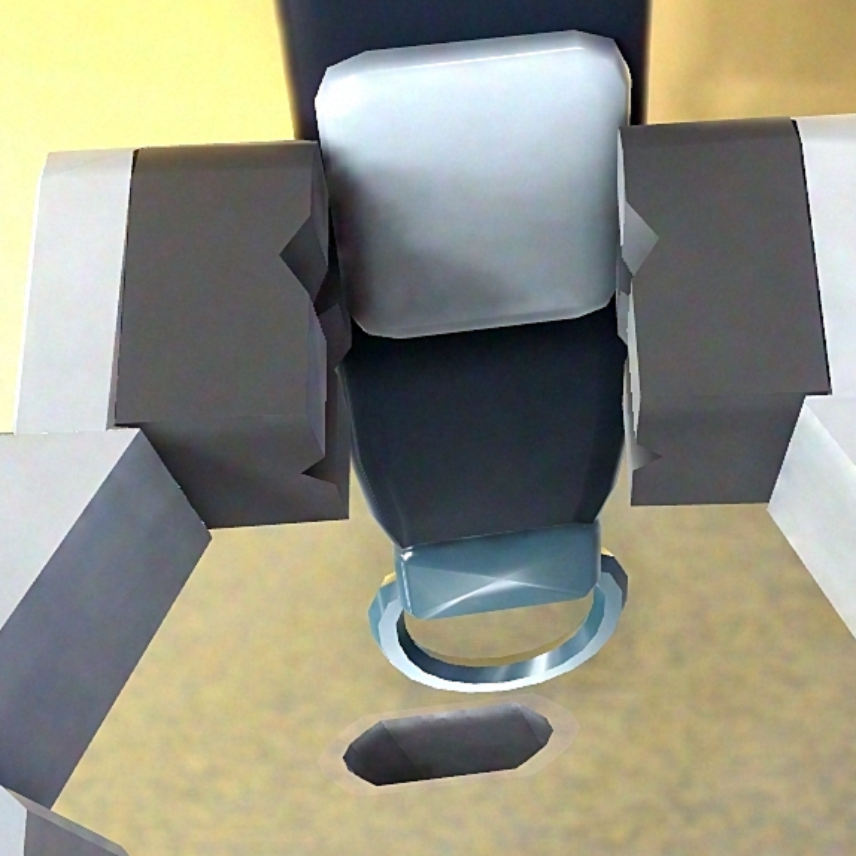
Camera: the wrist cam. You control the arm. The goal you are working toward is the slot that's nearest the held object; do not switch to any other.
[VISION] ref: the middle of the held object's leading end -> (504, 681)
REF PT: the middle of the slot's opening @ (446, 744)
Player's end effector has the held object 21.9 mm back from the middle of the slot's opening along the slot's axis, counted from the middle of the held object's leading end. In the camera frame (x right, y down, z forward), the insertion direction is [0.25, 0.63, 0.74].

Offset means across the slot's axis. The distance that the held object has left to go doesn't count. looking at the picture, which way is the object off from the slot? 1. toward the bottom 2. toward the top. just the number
1
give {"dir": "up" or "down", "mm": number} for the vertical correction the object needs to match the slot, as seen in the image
{"dir": "up", "mm": 6}
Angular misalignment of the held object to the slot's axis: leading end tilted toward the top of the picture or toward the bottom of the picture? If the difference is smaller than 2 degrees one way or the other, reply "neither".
neither
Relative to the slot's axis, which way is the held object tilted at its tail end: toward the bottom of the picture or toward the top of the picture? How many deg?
up, 1 degree
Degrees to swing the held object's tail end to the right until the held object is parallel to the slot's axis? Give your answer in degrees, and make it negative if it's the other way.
-14
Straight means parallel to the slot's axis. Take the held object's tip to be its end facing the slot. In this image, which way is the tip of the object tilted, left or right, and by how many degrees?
Left, 14 degrees
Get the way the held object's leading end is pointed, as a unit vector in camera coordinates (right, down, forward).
[0.00, 0.66, 0.75]
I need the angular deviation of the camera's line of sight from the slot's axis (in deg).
31 degrees
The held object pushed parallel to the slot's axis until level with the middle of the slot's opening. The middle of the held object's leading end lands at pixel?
(566, 785)
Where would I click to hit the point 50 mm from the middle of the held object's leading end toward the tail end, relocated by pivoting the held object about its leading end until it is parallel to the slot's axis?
(290, 329)
